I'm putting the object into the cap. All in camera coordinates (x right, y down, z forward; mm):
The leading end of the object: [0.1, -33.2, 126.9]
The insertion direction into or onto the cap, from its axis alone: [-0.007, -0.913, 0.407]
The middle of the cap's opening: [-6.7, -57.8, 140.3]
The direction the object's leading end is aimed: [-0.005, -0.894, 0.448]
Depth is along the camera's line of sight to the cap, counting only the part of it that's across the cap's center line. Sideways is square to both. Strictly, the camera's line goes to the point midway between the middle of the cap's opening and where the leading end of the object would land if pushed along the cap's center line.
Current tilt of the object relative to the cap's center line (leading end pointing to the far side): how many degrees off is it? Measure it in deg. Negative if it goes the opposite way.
3
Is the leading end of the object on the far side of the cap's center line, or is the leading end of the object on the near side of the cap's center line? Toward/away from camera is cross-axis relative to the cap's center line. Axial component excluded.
near side
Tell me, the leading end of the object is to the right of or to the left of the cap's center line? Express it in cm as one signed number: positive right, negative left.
0.7
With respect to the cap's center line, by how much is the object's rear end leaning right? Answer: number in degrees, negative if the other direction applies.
0
